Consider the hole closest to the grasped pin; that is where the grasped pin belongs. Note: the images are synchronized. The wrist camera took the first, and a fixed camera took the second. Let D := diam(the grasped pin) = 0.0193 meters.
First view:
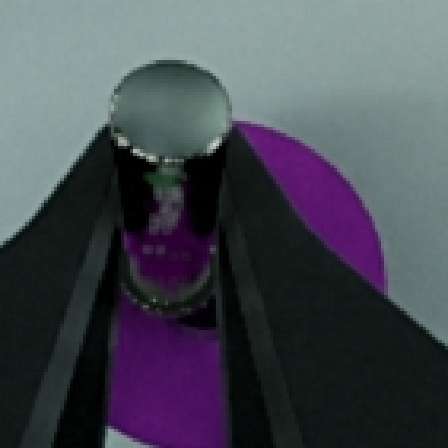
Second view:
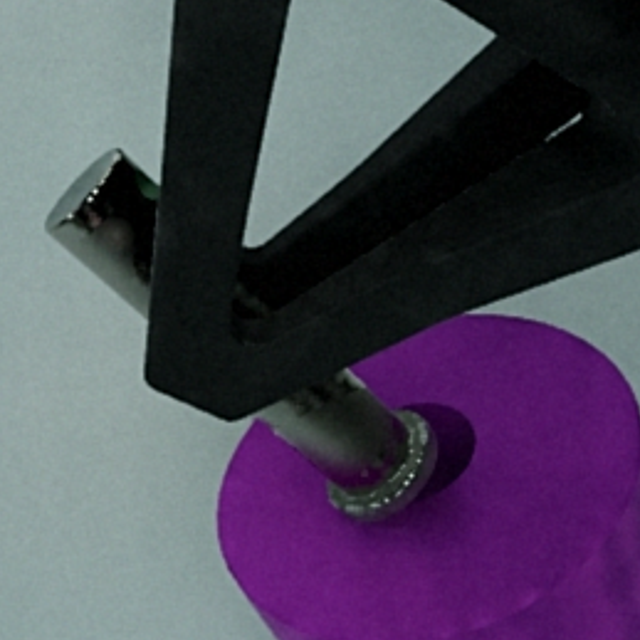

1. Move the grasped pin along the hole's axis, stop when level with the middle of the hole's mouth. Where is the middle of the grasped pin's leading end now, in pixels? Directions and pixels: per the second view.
(396,490)

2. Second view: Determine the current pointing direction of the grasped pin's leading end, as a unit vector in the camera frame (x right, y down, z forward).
[0.68, 0.60, 0.42]

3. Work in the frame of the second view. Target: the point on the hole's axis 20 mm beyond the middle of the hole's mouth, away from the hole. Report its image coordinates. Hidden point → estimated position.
(367,363)

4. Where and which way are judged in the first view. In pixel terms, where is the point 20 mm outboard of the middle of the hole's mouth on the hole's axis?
(213,290)

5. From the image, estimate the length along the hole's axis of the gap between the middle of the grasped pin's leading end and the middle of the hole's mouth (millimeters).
4.8 mm

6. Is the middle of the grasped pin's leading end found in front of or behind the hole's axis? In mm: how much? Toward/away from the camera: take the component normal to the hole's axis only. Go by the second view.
In front, 7.2 mm

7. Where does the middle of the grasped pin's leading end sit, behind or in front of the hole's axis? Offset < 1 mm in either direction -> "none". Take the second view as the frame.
In front

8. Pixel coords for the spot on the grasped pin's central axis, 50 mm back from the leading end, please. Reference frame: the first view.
(170,162)

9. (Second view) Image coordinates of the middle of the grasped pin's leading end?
(387,470)

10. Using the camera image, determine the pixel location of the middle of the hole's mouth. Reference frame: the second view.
(407,451)

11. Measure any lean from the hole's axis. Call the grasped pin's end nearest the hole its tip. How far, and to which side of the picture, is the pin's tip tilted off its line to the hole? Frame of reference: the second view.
17° to the right

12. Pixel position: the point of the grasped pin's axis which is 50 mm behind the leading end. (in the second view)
(161,263)

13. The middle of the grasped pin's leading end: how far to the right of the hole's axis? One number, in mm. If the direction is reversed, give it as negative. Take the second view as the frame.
-4.3

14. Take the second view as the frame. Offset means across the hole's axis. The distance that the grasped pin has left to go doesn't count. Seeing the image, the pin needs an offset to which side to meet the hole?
The right

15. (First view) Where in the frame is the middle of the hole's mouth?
(209,287)

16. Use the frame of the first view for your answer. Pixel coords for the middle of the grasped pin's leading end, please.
(169,272)

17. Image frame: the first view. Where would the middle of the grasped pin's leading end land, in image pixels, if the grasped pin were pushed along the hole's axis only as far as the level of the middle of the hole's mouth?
(169,272)

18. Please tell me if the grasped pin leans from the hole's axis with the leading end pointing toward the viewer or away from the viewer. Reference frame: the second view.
Toward

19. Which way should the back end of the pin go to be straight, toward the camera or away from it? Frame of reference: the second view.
Toward the camera, by 4°.

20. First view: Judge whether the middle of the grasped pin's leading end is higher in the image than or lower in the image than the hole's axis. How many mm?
Higher, 3.2 mm

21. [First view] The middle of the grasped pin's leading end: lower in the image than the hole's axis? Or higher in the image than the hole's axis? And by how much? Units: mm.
Higher, 3.2 mm
